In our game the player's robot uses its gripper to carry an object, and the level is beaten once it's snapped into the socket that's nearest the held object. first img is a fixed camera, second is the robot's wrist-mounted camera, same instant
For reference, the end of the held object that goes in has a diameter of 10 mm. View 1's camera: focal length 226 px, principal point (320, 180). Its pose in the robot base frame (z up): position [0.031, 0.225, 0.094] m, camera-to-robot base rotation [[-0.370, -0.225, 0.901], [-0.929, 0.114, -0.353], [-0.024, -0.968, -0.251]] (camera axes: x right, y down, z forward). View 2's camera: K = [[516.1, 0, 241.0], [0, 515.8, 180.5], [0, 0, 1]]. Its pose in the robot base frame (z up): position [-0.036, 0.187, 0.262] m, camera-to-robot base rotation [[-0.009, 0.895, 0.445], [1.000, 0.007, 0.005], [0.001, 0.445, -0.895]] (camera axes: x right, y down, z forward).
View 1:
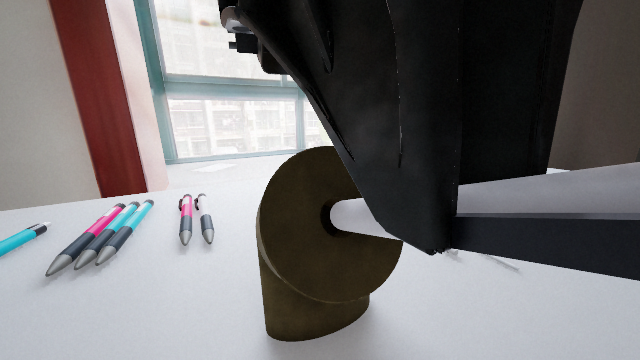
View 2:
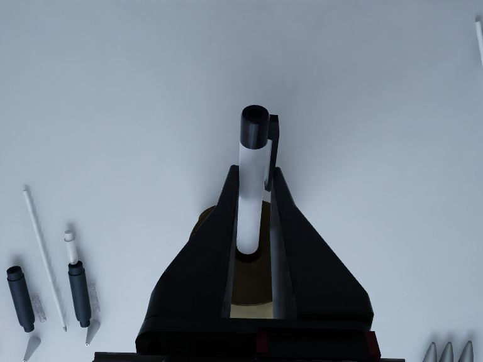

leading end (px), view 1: (343, 215)
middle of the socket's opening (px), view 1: (339, 216)
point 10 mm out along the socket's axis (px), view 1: (352, 212)
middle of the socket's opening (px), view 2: (247, 248)
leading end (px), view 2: (247, 245)
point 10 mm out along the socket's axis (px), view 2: (247, 238)
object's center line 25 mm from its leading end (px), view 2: (249, 211)
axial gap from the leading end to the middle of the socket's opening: 3.1 mm
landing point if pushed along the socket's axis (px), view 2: (247, 248)
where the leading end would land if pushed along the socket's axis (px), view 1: (339, 216)

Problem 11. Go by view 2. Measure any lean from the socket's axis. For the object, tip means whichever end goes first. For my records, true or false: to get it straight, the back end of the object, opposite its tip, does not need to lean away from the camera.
True

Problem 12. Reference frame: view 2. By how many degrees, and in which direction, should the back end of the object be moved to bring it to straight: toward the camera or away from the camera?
8°, toward the camera

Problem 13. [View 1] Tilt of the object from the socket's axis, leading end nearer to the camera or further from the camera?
further

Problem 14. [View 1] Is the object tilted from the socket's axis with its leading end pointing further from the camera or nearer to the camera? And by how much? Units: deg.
2° further
